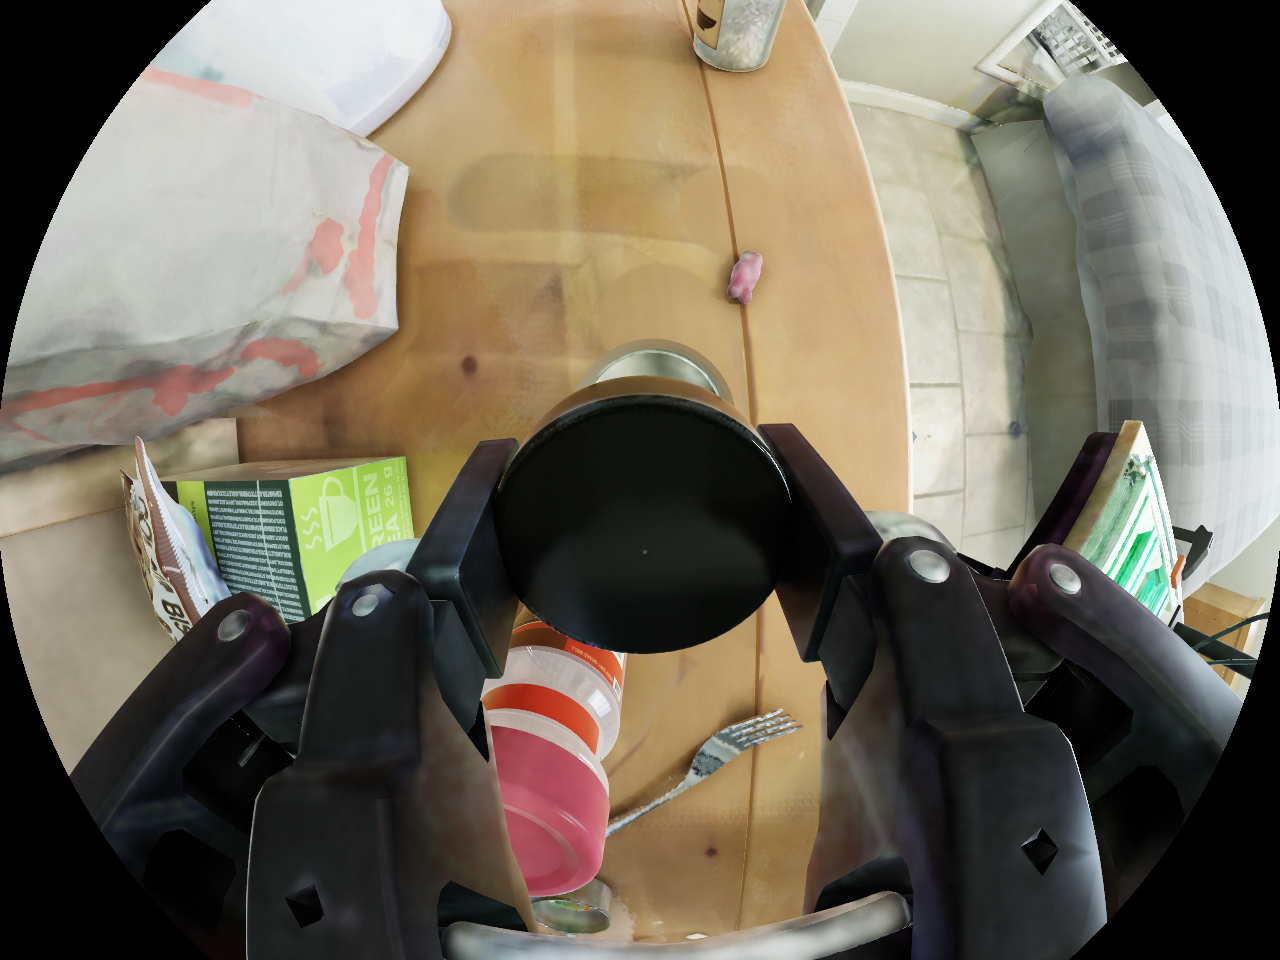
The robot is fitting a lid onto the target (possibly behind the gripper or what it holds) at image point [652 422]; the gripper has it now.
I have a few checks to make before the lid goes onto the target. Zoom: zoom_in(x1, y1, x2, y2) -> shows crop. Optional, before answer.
zoom_in(450, 250, 910, 710)
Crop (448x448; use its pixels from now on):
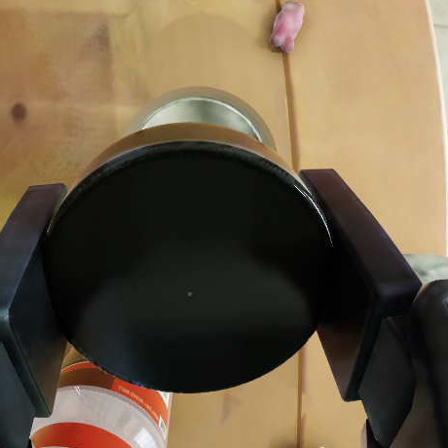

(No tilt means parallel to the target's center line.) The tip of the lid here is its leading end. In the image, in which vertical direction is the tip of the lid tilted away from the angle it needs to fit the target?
Up

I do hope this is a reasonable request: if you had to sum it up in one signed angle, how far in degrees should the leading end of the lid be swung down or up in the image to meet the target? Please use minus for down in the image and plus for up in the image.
-18.7°
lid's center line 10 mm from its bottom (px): [189, 284]

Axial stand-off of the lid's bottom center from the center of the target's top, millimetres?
Unclear from nearly end-on: about 42 to 54 mm. A side view would settle it.
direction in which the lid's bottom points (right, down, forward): [-0.01, -0.43, 0.90]
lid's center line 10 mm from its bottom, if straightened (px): [187, 264]

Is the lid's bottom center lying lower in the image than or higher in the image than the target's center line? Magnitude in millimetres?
lower, 14.9 mm

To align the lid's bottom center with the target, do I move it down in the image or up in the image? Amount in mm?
up, 14.9 mm
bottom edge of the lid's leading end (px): [187, 350]
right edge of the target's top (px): [265, 168]
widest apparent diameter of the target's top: 136 px
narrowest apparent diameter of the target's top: 133 px
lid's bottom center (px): [188, 252]

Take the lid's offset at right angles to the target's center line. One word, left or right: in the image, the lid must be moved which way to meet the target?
right

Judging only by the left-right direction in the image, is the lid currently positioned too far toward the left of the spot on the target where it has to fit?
Yes
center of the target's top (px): [197, 167]
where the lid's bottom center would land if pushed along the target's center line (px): [191, 221]
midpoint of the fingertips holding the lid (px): [184, 219]
